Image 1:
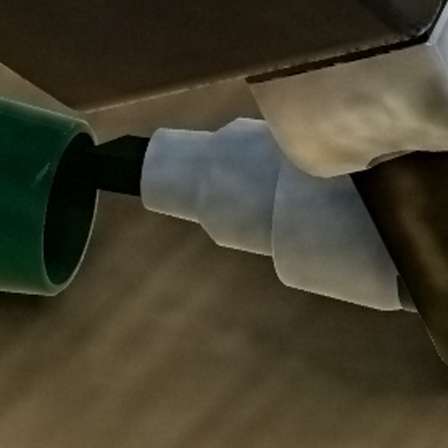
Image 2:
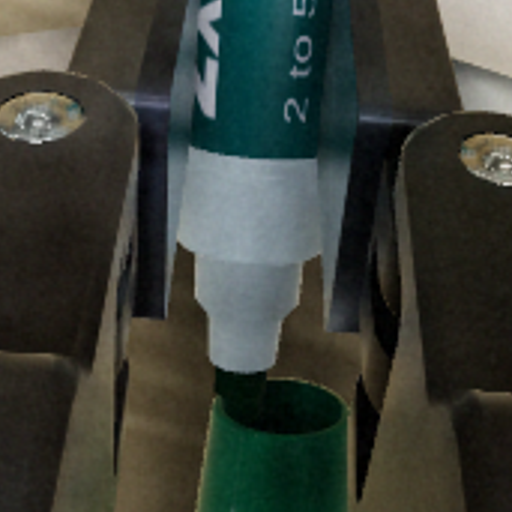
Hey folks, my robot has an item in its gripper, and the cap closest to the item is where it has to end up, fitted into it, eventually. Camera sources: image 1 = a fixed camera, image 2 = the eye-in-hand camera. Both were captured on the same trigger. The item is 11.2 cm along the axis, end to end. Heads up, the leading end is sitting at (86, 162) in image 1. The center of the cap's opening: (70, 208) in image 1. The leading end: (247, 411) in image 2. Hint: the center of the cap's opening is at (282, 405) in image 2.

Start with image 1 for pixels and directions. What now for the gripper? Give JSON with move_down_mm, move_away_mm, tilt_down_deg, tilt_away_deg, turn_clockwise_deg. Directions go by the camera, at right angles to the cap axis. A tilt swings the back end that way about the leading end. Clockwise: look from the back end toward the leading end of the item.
{"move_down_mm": 4.3, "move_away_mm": -1.6, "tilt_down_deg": 1, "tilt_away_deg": 1, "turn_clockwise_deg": 0}
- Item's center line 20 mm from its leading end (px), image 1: (304, 199)
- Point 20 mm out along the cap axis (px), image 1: (290, 250)
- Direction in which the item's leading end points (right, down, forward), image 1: [-0.93, -0.16, 0.33]
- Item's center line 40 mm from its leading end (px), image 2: (275, 48)
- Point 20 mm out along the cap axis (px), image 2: (295, 231)
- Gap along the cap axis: 0.2 mm
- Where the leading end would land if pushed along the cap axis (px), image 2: (247, 412)
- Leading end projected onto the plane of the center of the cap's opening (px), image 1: (85, 162)
